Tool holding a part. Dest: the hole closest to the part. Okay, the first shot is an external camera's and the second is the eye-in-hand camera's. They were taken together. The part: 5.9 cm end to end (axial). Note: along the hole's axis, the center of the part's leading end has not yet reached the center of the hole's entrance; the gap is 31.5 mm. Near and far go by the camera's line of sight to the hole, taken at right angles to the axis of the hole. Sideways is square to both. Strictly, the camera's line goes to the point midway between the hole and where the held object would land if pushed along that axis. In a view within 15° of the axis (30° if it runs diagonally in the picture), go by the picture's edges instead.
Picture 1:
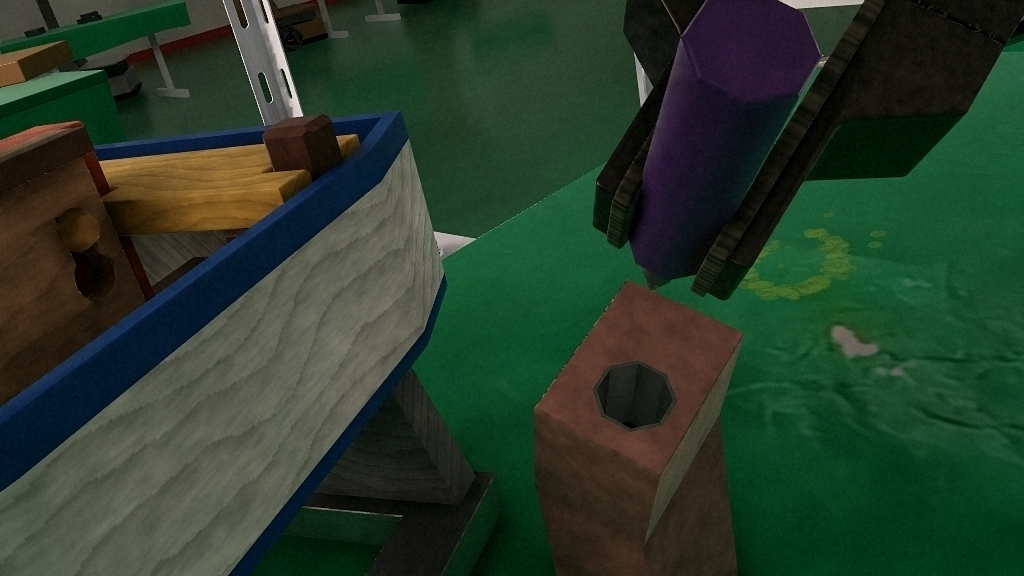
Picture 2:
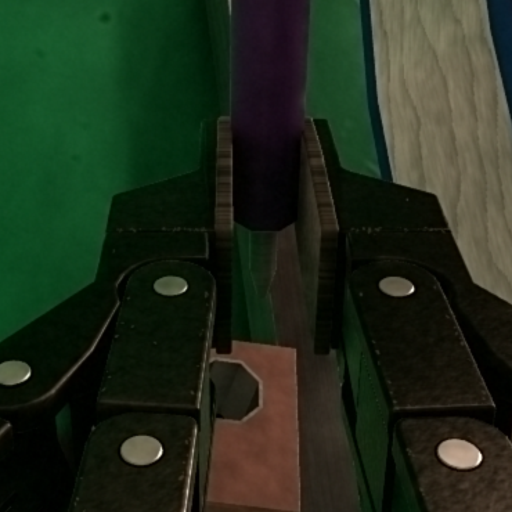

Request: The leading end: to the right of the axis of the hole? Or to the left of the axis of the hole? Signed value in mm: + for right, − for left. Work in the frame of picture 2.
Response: -0.3
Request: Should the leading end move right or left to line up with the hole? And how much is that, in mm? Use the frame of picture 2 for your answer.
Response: right, 0.3 mm
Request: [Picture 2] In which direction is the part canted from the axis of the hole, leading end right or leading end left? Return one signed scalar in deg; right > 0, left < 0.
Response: 15
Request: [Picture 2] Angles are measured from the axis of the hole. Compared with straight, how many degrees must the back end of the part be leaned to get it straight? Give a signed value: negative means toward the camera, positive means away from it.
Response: -12°
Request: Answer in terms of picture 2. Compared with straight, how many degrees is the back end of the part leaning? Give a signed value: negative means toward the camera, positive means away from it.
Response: +12°
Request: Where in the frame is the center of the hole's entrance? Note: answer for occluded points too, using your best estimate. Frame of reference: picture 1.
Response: (634, 395)
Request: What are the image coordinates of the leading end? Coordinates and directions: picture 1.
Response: (652, 285)
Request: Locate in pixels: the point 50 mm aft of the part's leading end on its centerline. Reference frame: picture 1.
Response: (728, 101)
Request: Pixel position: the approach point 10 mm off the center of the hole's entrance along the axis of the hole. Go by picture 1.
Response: (639, 363)
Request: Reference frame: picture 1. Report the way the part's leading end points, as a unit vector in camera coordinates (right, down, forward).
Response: [0.01, 0.34, 0.94]
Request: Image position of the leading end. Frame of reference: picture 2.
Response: (261, 295)
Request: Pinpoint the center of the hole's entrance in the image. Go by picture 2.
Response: (227, 389)
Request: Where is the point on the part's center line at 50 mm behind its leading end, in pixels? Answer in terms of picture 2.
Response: (269, 25)
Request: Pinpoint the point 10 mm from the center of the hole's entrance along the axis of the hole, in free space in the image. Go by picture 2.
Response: (237, 362)
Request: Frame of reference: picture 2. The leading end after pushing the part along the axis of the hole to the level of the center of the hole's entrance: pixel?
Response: (226, 387)
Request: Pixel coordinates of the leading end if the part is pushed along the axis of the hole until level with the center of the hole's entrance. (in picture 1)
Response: (634, 397)
